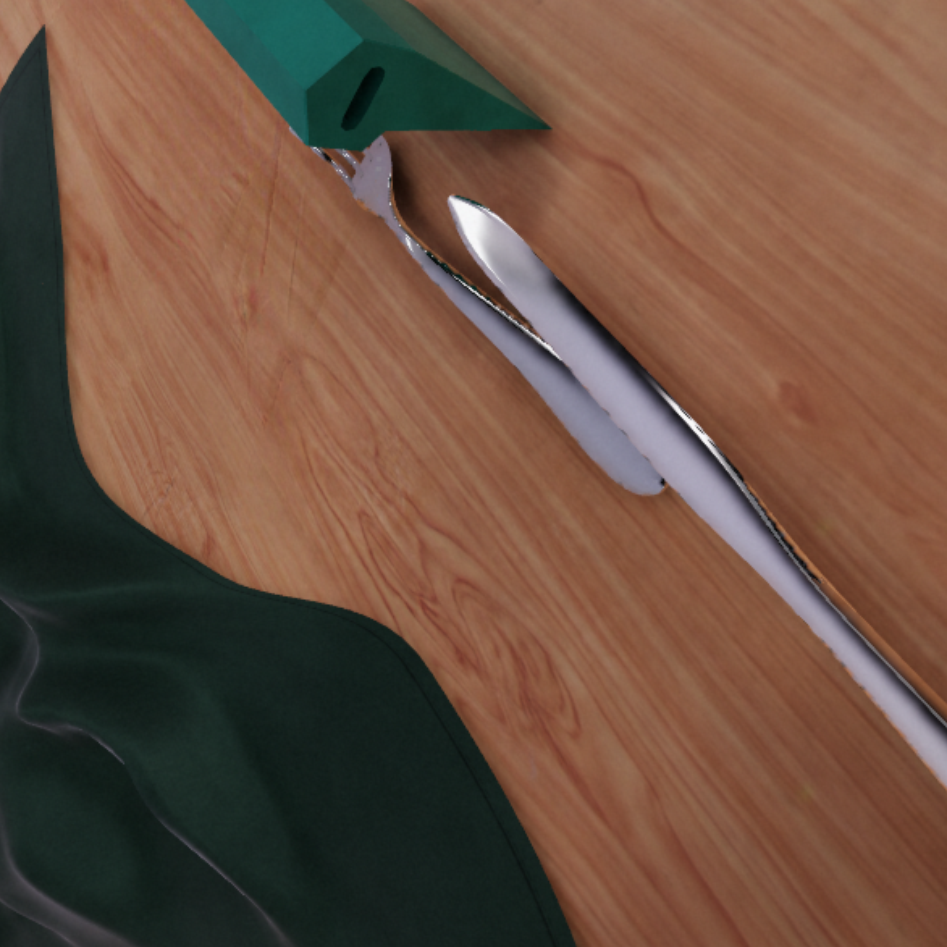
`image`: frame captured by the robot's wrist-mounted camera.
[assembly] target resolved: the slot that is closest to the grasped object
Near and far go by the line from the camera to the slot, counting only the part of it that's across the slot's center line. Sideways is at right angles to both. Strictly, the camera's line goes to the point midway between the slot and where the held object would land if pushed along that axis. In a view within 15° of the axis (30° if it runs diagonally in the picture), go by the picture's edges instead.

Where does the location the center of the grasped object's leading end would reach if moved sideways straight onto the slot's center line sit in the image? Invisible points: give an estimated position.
(403, 142)
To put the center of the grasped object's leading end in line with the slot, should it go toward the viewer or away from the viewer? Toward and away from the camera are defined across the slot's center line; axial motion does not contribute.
toward
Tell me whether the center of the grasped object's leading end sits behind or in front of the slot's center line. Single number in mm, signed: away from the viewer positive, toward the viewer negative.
25
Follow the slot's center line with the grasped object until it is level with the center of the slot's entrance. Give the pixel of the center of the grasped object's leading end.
(412, 157)
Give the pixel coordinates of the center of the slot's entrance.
(362, 99)
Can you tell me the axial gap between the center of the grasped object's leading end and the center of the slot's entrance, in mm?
14
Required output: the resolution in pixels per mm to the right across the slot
5.2
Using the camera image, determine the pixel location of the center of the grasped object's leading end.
(450, 197)
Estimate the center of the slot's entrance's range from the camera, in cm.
16.2 cm
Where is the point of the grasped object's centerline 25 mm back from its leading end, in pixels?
(523, 279)
